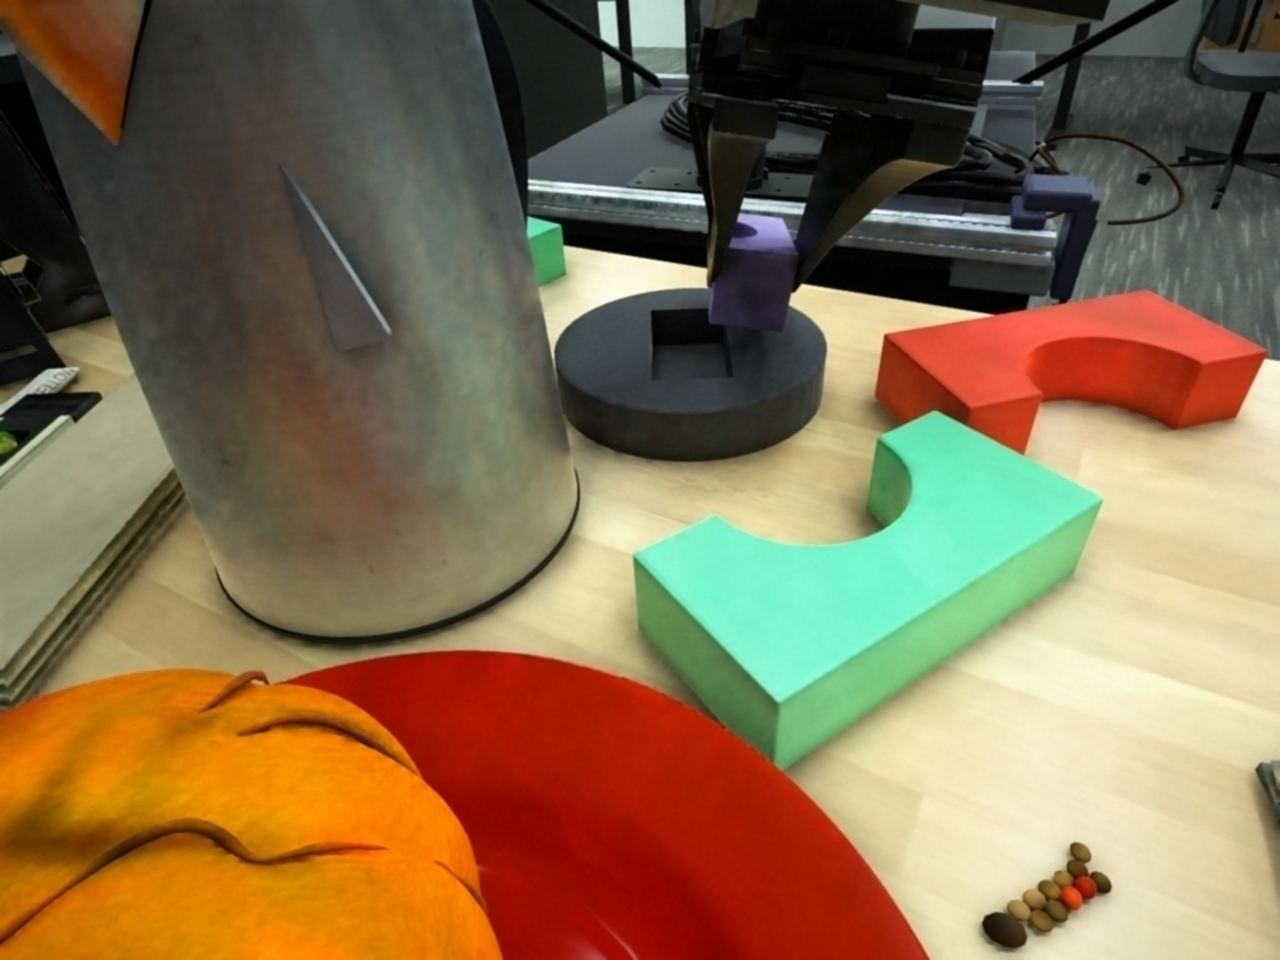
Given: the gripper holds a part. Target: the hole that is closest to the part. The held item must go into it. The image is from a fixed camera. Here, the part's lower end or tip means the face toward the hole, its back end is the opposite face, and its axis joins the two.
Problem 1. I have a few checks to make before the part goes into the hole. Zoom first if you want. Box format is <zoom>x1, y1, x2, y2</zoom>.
<zoom>570, 150, 910, 490</zoom>
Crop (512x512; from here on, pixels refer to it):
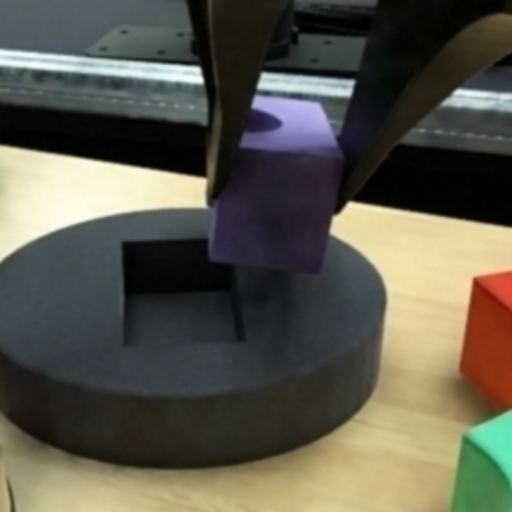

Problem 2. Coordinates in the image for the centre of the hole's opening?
[178, 287]

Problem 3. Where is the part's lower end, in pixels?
[258, 230]

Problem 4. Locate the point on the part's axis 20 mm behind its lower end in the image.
[268, 173]

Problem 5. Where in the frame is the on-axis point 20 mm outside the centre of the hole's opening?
[178, 233]

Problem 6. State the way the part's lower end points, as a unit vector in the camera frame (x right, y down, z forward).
[-0.10, 0.85, 0.52]

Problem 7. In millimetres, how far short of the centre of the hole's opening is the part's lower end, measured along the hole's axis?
14.6 mm

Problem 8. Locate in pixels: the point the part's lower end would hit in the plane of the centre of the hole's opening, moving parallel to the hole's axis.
[257, 269]

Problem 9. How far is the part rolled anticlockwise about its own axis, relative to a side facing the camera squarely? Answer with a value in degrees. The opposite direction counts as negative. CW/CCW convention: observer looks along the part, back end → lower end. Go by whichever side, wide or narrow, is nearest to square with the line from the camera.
7

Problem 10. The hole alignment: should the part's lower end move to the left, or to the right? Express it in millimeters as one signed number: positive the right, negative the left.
-27.3

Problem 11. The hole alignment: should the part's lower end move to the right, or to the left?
left

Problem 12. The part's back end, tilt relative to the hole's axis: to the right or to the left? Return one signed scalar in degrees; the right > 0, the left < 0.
8

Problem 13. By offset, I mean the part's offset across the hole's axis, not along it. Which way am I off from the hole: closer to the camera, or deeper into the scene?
Deeper into the scene.

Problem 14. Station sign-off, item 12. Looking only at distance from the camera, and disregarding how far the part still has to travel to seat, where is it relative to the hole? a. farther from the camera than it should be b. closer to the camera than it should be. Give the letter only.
a

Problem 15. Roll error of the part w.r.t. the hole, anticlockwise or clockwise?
clockwise

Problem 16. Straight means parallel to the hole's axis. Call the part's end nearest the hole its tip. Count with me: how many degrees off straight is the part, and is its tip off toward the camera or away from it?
6 degrees, toward the camera.

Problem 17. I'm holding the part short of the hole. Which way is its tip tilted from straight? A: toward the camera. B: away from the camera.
A
